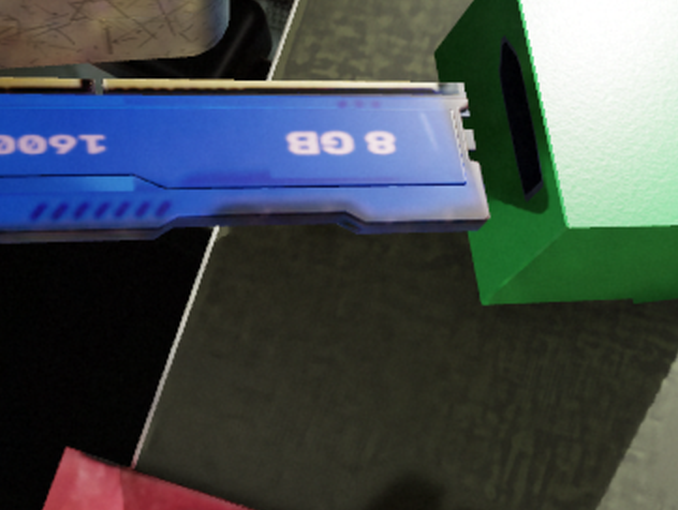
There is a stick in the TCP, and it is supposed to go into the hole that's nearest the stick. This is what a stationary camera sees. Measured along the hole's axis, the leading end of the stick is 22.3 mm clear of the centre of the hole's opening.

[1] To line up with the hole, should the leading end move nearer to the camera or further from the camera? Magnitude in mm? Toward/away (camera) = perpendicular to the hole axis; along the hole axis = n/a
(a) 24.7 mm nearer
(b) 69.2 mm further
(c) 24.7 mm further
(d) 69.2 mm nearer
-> c

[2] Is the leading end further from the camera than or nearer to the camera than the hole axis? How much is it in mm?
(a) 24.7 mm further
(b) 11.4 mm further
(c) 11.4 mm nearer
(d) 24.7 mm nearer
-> d

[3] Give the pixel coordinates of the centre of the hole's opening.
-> (518,114)

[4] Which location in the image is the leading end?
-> (475,153)

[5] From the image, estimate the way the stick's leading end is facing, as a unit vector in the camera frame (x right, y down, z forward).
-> [0.93, -0.03, 0.37]

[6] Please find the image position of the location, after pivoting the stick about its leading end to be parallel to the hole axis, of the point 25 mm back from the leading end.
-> (365,153)

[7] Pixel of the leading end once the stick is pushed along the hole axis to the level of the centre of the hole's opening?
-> (568,153)

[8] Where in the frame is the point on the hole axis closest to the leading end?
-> (429,113)

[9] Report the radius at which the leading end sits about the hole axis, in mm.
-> 26.1
